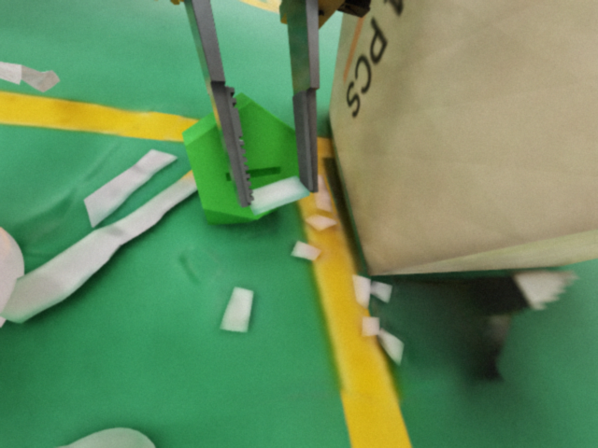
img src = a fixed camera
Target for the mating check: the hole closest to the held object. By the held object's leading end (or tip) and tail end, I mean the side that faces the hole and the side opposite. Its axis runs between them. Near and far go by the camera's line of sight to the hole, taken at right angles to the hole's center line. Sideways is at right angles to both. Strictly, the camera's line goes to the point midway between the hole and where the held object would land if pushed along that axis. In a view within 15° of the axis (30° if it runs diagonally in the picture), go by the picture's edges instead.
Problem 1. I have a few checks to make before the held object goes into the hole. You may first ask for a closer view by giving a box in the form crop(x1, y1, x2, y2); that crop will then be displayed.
crop(180, 130, 290, 240)
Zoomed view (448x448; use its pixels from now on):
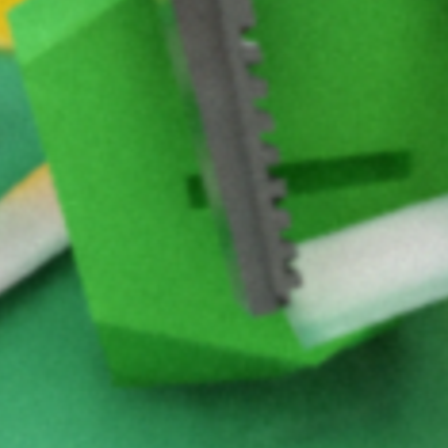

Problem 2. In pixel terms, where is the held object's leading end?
(372, 225)

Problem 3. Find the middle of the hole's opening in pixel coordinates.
(306, 177)

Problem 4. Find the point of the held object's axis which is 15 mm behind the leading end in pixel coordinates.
(410, 276)

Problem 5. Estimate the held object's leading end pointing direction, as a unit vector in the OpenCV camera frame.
[-0.47, -0.65, 0.60]

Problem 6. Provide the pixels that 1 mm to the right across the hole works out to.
5.5

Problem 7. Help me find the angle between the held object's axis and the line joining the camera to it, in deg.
39

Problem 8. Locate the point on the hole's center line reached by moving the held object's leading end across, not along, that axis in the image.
(350, 239)

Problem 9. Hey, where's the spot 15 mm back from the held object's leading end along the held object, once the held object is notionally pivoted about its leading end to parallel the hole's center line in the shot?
(410, 274)

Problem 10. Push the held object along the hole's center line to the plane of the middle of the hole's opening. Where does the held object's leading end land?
(326, 164)

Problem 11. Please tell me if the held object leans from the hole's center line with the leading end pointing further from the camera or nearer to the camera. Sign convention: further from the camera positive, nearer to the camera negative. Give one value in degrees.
-1

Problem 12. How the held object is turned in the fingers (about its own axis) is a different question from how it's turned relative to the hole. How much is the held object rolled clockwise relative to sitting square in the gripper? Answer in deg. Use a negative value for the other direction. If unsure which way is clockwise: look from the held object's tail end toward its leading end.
-9

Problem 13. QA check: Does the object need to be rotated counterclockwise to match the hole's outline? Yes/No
No

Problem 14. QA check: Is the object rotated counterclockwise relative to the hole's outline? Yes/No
Yes
